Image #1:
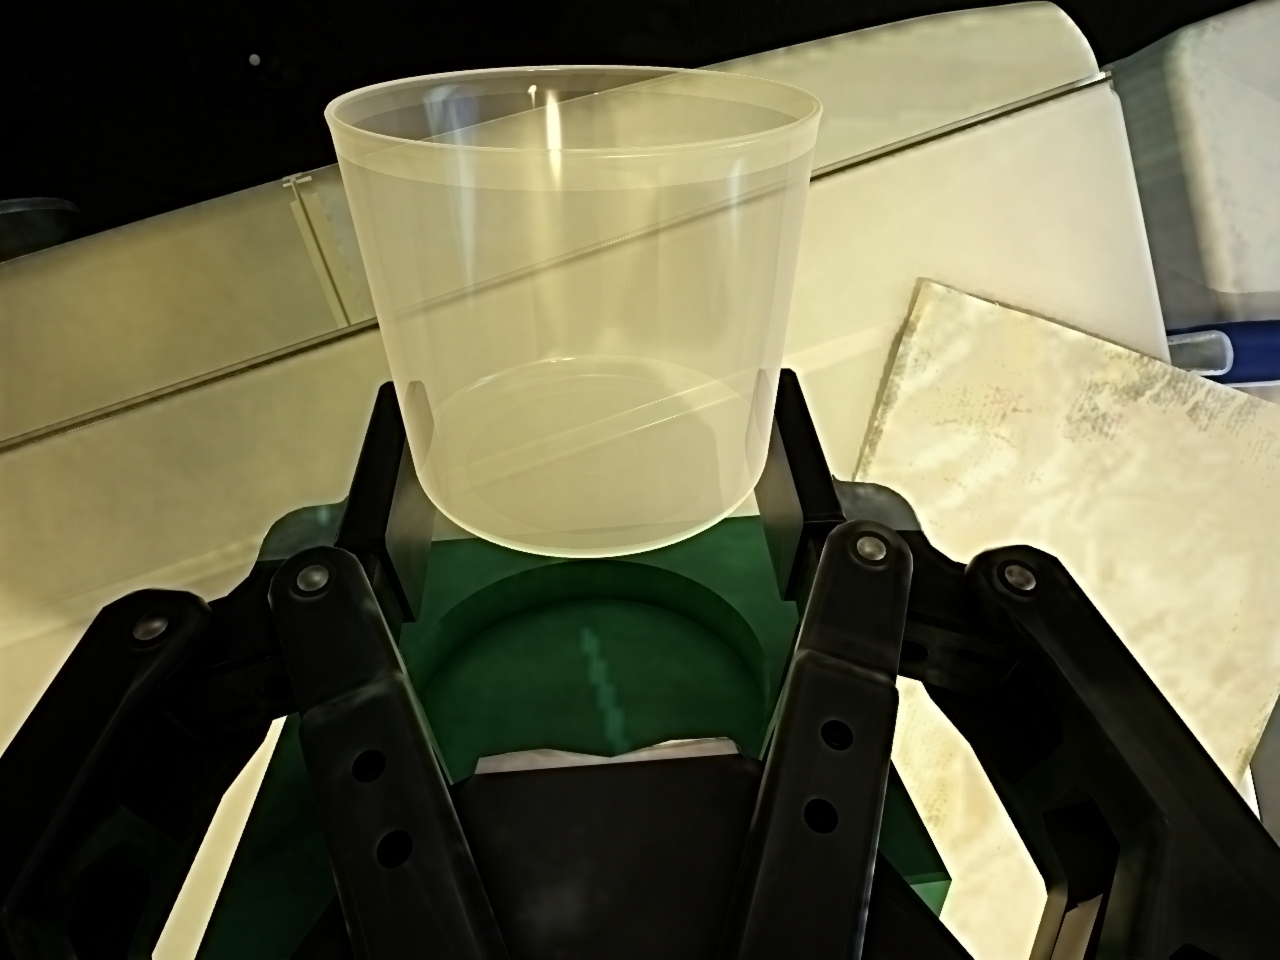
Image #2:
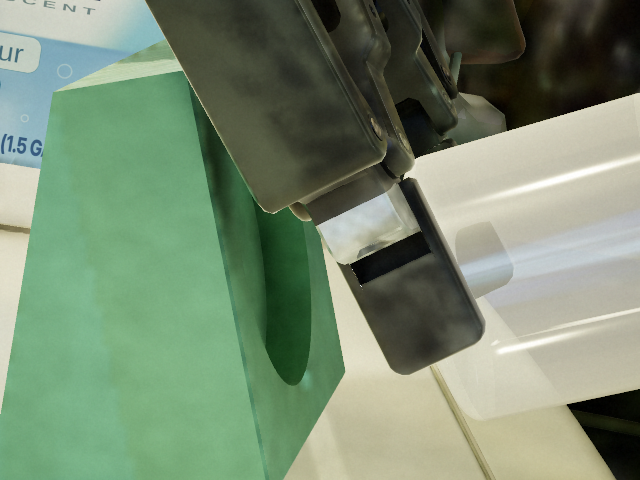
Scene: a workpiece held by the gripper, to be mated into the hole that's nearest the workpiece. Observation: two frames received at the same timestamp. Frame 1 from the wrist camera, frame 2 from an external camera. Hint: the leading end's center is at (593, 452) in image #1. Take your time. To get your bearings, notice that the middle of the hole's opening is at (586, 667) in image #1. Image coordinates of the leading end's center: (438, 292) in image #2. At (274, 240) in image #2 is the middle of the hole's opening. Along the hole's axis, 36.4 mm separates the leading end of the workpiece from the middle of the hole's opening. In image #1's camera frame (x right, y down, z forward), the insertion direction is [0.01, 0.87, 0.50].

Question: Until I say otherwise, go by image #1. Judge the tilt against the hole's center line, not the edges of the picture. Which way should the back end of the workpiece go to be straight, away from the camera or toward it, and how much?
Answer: Away from the camera, 6 degrees.
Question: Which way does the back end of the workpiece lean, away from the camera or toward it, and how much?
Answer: Toward the camera, 6 degrees.
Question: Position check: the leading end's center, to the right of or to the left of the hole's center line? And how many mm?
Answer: 4 mm right
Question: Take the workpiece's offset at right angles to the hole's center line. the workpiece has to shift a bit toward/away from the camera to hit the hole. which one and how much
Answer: toward, 17 mm
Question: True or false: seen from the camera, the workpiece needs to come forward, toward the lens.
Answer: True
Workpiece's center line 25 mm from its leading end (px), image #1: (587, 323)
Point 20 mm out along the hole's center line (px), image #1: (580, 582)
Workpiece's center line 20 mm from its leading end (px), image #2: (523, 270)
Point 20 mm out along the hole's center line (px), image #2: (358, 228)
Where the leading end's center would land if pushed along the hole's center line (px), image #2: (284, 313)
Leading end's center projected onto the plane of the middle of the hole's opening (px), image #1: (601, 608)
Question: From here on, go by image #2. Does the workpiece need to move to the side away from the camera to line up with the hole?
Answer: Yes
